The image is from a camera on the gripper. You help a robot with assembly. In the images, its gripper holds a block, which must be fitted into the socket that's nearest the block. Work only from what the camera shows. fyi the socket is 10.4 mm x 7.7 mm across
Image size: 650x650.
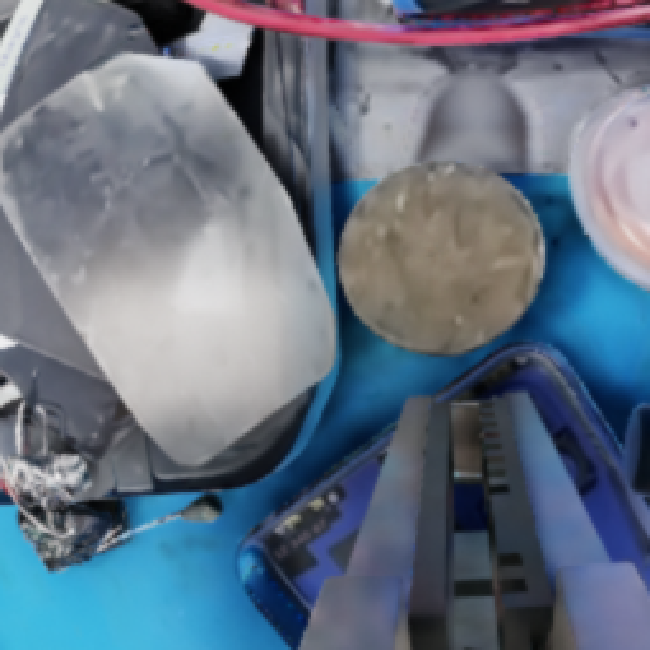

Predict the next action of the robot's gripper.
Twist the block 7 deg anticlockwise, as seen from its tail end. Then slide it straight in.

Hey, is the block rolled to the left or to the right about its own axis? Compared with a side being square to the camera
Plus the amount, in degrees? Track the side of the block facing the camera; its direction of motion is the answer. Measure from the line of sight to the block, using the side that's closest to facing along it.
Unclear from this view: somewhere between 16 deg left and 14 deg right. I'd look again from closer, or from another side.

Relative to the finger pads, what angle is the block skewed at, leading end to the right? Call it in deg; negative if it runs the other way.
-1

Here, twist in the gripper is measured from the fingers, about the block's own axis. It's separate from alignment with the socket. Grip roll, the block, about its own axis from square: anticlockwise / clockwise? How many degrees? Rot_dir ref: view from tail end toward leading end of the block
Unclear from this view: probably between 22 deg clockwise and 7 deg anticlockwise. I'd look again from closer, or from another side.
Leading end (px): (471, 483)
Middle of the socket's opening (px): (476, 588)
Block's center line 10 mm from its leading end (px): (468, 419)
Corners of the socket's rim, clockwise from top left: (444, 580), (506, 578), (509, 595), (443, 598)
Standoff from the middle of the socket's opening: 17 mm
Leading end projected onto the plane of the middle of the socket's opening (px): (475, 586)
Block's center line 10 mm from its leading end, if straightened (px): (468, 419)
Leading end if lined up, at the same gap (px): (472, 484)
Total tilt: 1 deg
